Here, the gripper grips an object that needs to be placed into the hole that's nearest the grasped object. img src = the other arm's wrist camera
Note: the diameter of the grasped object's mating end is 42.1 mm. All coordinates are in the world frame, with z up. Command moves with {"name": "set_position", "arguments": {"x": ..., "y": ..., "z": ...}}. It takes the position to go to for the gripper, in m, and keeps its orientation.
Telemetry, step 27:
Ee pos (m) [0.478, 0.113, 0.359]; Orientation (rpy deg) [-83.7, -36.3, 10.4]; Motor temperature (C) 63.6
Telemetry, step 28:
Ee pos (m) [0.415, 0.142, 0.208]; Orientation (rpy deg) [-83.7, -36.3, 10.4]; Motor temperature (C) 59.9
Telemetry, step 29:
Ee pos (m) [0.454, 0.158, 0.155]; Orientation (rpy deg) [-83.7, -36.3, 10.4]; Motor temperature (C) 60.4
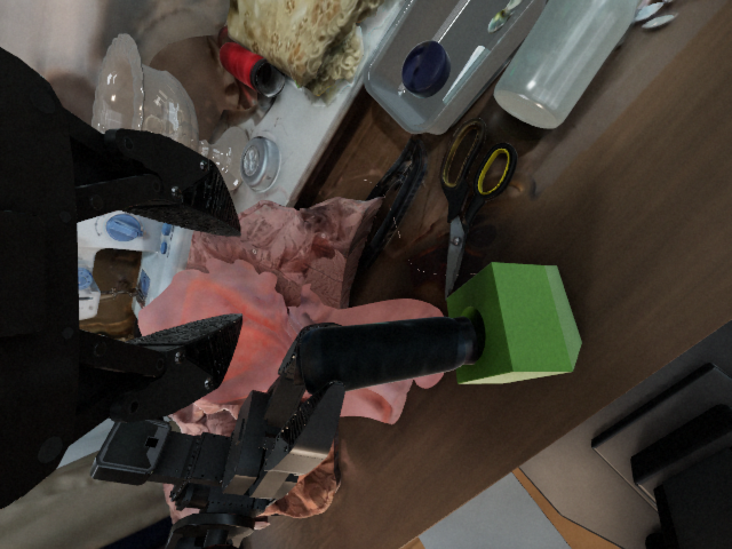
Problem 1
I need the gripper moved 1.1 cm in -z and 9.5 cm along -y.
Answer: {"name": "set_position", "arguments": {"x": 0.454, "y": 0.063, "z": 0.144}}
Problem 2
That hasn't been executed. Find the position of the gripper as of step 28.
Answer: [0.415, 0.142, 0.208]
